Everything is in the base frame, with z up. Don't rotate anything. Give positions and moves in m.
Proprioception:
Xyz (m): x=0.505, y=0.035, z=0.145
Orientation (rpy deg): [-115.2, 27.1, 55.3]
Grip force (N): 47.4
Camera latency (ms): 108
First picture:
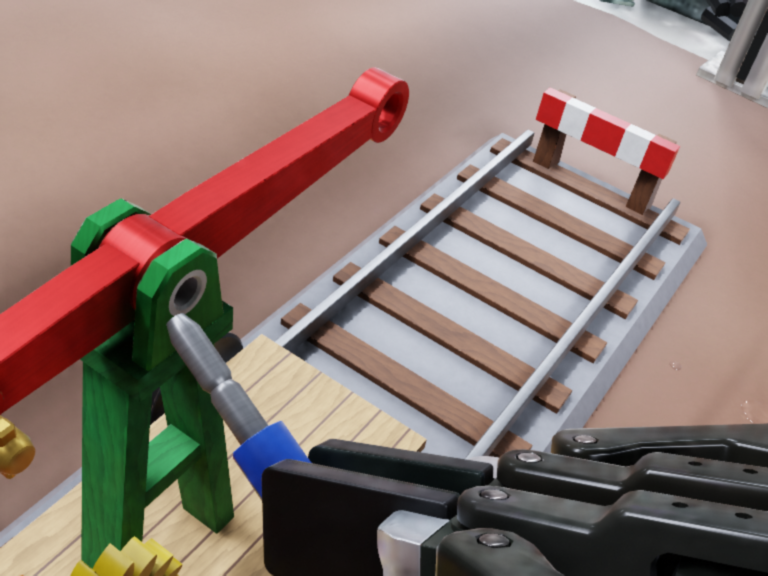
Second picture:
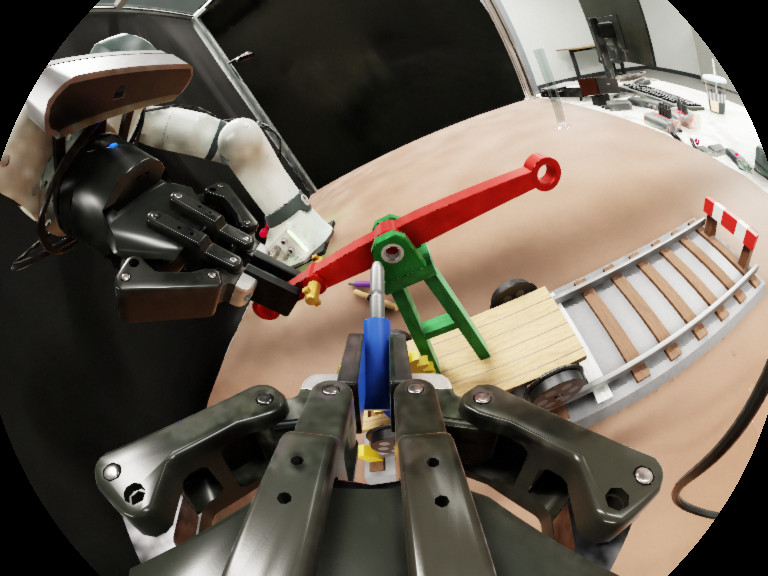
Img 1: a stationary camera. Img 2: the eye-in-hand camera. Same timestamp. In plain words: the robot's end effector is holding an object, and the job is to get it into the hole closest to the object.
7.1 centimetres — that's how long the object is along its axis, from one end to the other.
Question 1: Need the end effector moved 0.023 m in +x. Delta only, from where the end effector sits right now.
x=0.023, y=0.000, z=0.000
